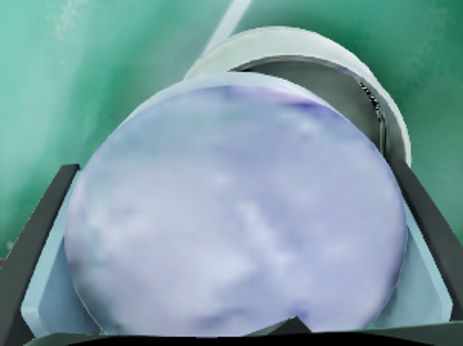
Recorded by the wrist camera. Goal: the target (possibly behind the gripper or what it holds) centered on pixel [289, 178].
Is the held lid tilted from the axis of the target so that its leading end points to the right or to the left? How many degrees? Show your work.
Leading end at (234, 218)
20 mm back along its center line: (238, 270)
If it were straight, that would be at (234, 277)
The difference has a component of 4.5 px to the right
At about 5.74 px/mm, that's 4.5 / 5.74 = 0.8 mm
Its back end leans asin(0.8 / 20) = 2° that way, so its leading end points to the left
So: left, 2 degrees

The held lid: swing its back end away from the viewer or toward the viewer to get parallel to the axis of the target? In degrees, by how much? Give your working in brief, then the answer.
Leading end at (234, 218)
20 mm back along its center line: (238, 270)
If it were straight, that would be at (234, 277)
The difference has a component of 6.9 px toward the viewer
At about 4.48 px/mm, that's 6.9 / 4.48 = 1.5 mm
Its back end leans asin(1.5 / 20) = 4° that way, so its leading end points away from the viewer
So: away, 4 degrees

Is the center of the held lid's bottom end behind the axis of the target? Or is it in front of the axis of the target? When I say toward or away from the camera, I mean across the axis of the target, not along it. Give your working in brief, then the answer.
Leading end at (234, 218), target at (289, 178)
Gap along the axis ≈ 7.8 mm
Pushed straight on, it lands at (234, 200)
Its miss has a component of 16.3 px away from the viewer
Scale that way ≈ 3.89 px/mm
Offset = 16.3 / 3.89 = 4.2 mm
So: behind
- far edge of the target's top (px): (296, 277)
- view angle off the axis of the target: 27 degrees
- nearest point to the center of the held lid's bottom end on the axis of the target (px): (293, 194)
